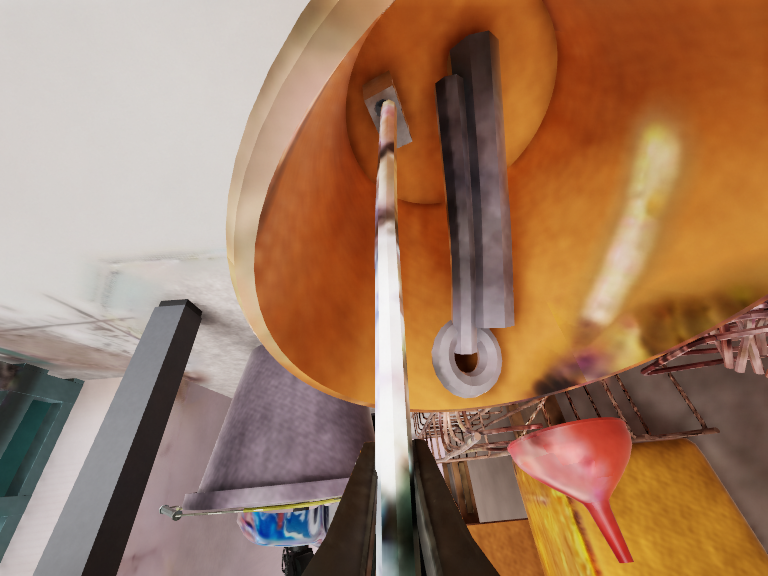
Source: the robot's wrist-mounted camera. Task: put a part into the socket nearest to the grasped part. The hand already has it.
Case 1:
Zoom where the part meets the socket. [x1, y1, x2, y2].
[330, 60, 430, 160]
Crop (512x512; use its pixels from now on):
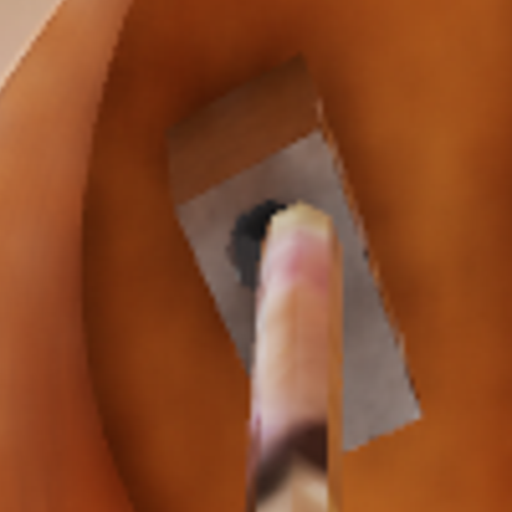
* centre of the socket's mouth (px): (271, 249)
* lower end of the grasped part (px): (301, 247)
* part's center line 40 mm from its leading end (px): (305, 419)
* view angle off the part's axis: 24°
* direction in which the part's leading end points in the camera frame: [0.00, -0.85, 0.53]
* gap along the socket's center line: 0.13 cm
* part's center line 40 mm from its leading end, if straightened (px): (334, 405)
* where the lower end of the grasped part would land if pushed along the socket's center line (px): (300, 242)
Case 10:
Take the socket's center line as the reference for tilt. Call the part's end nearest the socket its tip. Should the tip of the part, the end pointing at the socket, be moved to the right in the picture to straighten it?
No
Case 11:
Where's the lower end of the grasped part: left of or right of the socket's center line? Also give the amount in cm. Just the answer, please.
right, 0.39 cm
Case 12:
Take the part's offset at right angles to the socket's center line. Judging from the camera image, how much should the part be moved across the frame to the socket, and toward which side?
3.9 mm toward the left
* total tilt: 5°
